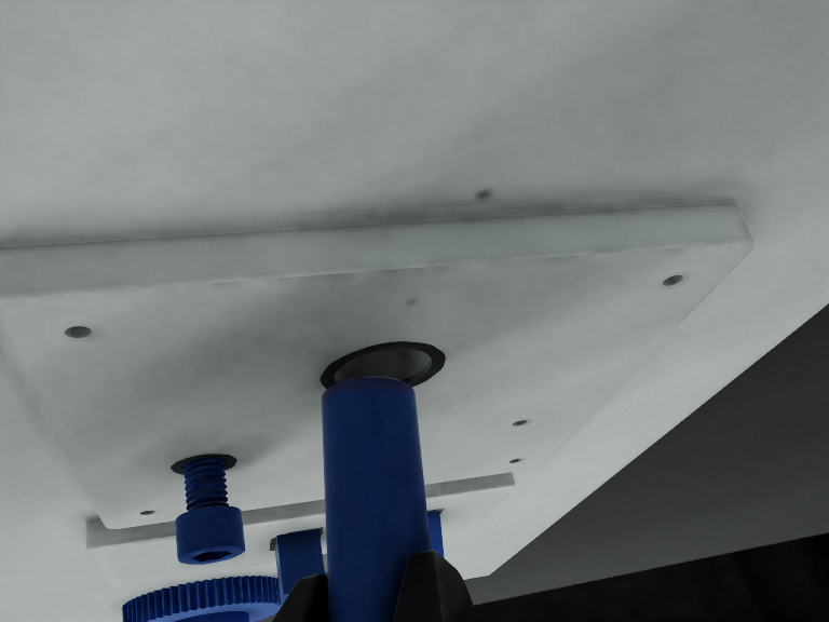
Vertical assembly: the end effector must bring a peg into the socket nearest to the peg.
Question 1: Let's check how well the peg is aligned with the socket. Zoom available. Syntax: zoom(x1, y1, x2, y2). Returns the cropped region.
zoom(120, 172, 570, 622)
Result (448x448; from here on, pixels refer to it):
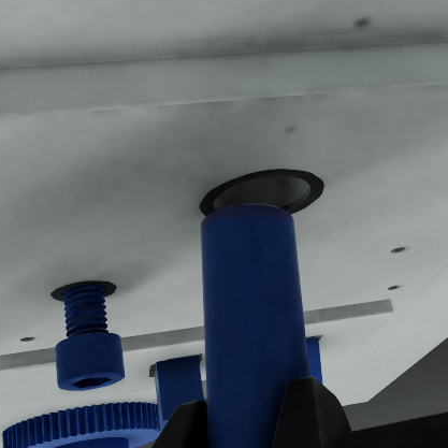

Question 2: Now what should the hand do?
Swing the peg's tail end 6.3° right and 3.5° to the far side, pivoting on its leading end. Shift the peg 3.3 mm right. Then slide it straight in.

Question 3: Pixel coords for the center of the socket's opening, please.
[262, 198]

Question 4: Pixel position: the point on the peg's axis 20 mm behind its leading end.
[254, 337]

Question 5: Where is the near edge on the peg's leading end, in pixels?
[243, 201]

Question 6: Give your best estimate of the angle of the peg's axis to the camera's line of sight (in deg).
65.2

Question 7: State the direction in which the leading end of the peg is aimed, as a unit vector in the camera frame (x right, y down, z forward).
[-0.08, -0.86, 0.51]

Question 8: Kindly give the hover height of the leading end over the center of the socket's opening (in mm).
4.0

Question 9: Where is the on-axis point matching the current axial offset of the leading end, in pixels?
[266, 219]

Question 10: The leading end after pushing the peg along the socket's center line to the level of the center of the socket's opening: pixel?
[243, 201]
